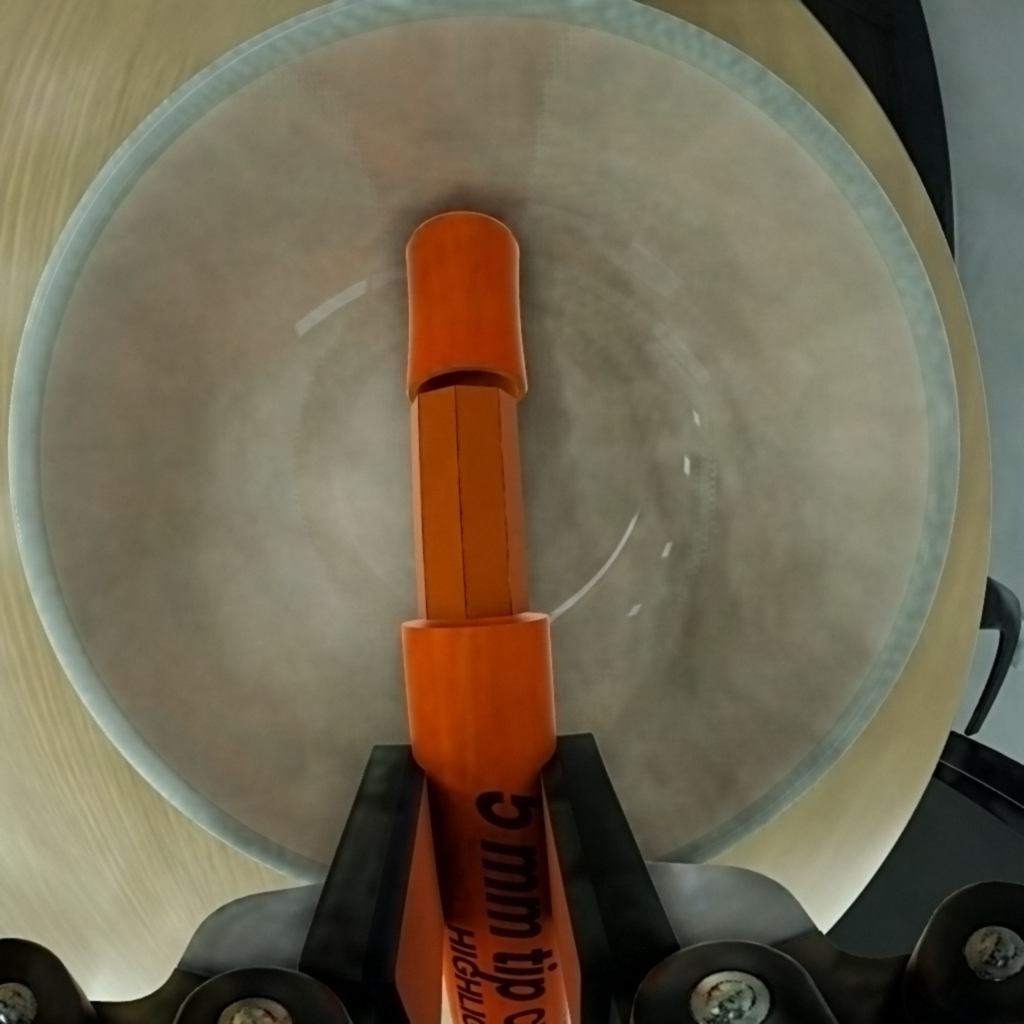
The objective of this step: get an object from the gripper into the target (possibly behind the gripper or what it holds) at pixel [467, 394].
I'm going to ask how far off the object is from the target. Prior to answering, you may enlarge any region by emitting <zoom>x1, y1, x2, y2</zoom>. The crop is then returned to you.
<zoom>210, 190, 770, 750</zoom>
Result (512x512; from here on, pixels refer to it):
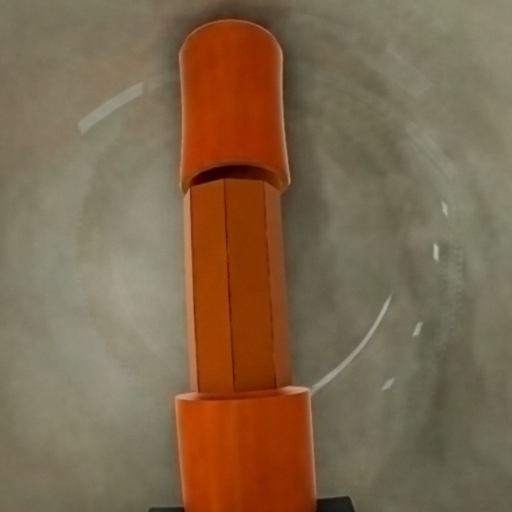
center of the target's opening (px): (235, 186)
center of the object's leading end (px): (231, 194)
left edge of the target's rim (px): (188, 188)
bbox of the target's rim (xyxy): [188, 165, 281, 205]
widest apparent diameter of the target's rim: 93 px
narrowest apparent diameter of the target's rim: 40 px
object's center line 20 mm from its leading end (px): (238, 340)
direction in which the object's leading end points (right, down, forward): [-0.06, -0.99, 0.11]
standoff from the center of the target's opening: 5 mm
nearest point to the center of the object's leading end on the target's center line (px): (236, 217)
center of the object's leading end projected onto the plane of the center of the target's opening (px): (230, 161)
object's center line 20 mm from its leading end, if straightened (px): (237, 338)
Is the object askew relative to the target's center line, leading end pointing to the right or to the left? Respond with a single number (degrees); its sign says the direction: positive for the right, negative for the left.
0
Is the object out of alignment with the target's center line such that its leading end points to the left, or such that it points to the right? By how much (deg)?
0°
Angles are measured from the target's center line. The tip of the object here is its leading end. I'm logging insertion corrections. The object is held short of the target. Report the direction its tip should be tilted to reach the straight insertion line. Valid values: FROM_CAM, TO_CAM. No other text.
FROM_CAM
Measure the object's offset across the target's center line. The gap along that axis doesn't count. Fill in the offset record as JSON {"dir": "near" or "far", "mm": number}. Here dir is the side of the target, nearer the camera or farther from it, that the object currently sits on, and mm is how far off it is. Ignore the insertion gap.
{"dir": "near", "mm": 9}
